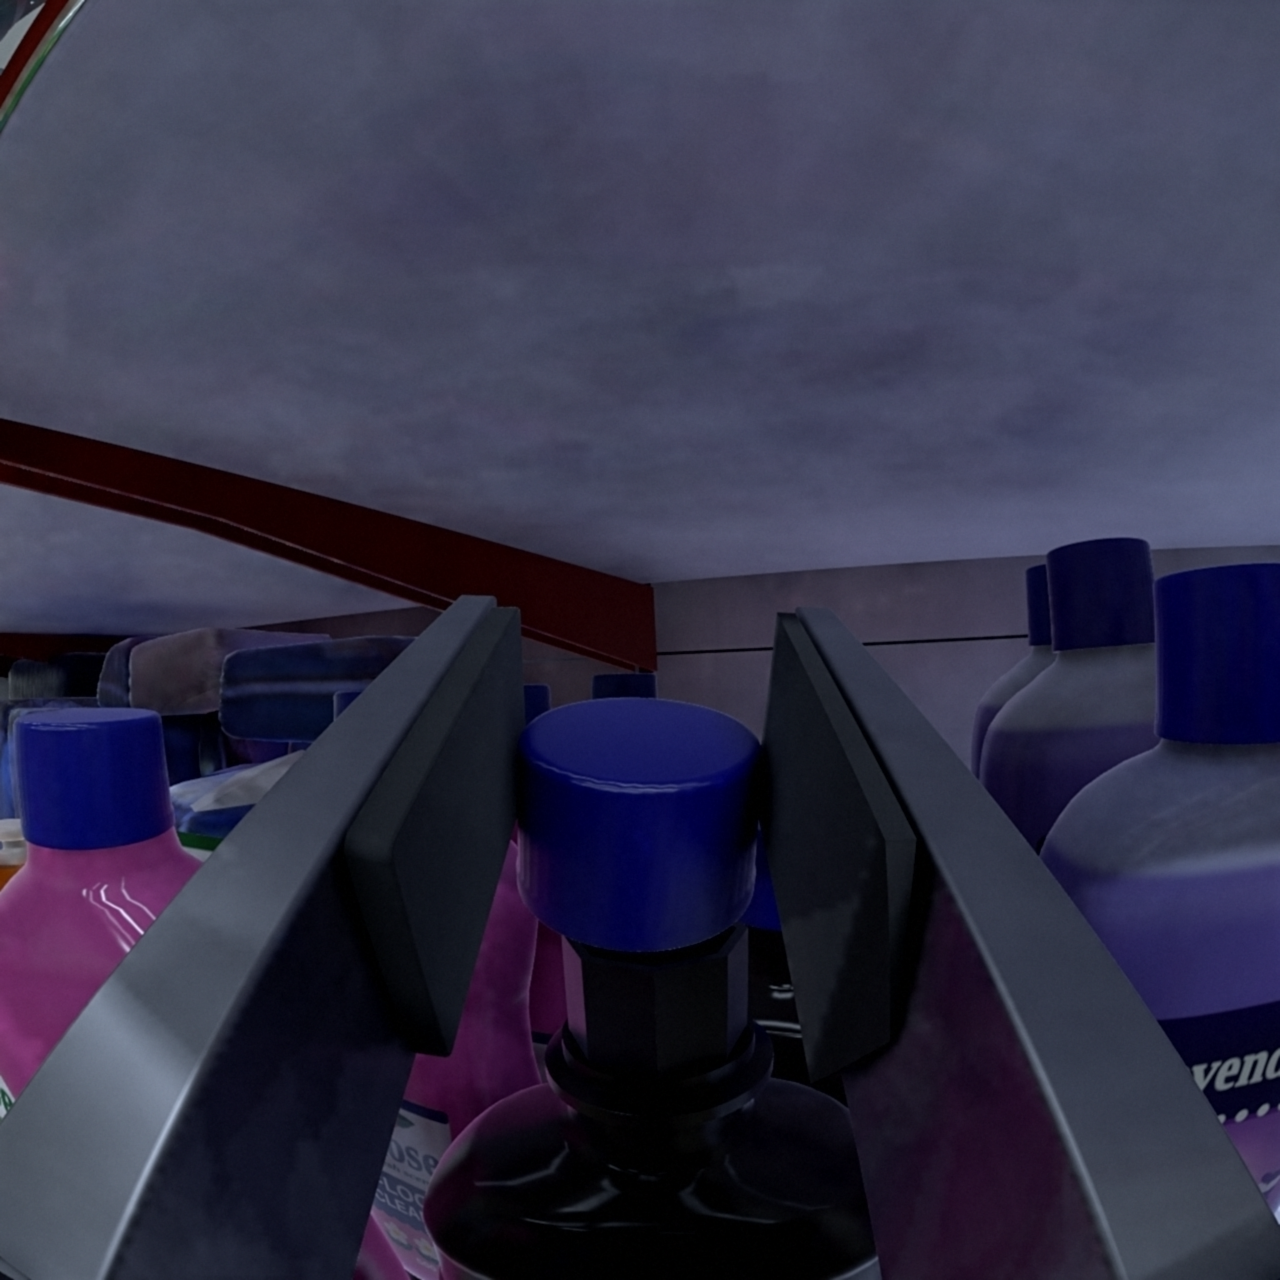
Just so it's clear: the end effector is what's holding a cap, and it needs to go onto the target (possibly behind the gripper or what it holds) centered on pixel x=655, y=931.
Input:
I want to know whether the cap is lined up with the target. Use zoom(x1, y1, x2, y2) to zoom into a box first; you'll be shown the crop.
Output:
zoom(440, 600, 880, 1040)
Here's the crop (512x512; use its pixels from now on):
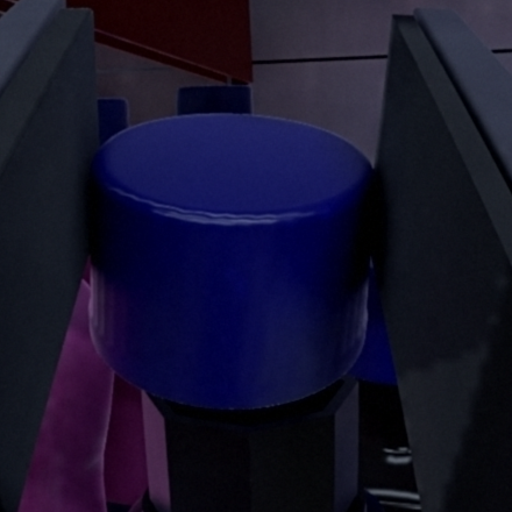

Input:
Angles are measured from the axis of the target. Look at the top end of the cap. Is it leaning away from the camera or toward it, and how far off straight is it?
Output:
Toward the camera, 16 degrees

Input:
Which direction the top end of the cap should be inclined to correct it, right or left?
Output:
It should be inclined to the left.

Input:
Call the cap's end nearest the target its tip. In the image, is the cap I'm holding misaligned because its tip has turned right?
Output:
No

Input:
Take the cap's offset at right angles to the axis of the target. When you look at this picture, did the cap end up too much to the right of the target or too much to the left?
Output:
left

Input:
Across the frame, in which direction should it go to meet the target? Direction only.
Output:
right
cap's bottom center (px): x=227, y=323
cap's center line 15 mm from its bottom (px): x=232, y=194
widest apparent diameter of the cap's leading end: 274 px
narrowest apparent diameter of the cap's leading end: 152 px
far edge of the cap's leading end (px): x=229, y=257
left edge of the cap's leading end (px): x=91, y=317
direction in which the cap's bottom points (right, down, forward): [-0.03, 0.97, 0.23]
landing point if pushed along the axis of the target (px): x=230, y=387
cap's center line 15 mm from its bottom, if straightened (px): x=222, y=182
